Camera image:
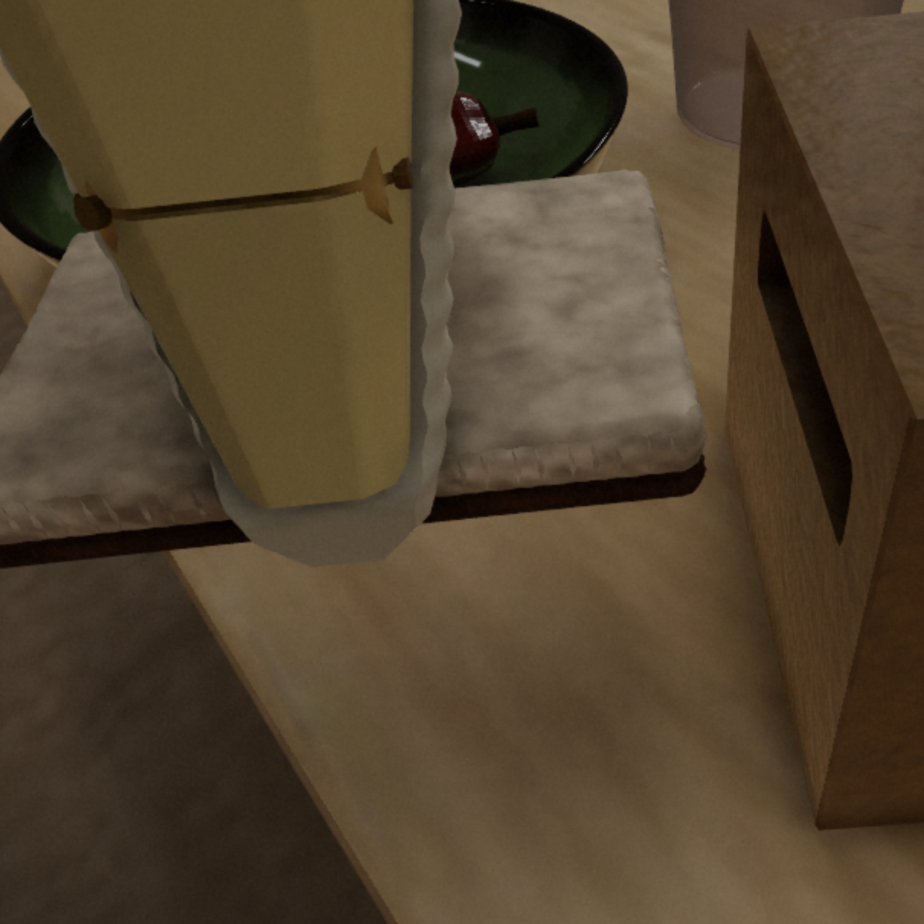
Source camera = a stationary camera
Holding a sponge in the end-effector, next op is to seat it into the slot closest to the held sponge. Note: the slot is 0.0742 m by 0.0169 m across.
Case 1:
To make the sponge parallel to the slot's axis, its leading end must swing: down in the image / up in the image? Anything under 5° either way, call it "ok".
ok
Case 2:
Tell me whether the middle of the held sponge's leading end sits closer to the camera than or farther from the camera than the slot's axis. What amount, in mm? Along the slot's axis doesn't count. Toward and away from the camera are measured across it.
Closer, 9.1 mm
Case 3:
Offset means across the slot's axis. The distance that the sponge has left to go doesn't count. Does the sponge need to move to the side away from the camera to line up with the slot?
Yes
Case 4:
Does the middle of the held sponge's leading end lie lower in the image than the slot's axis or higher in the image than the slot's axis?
Higher
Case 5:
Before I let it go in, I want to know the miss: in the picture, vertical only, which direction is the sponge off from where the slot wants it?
Up
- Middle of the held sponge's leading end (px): (678, 310)
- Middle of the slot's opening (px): (797, 358)
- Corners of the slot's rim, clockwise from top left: (762, 202), (856, 471), (840, 553), (756, 280)
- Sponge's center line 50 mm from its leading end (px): (367, 345)
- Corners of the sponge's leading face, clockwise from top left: (651, 168), (713, 418), (711, 489), (653, 235)
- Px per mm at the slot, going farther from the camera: 1.3
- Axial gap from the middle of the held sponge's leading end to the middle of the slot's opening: 20.5 mm
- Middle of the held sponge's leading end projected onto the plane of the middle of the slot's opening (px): (807, 299)
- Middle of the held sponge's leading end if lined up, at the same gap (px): (676, 368)
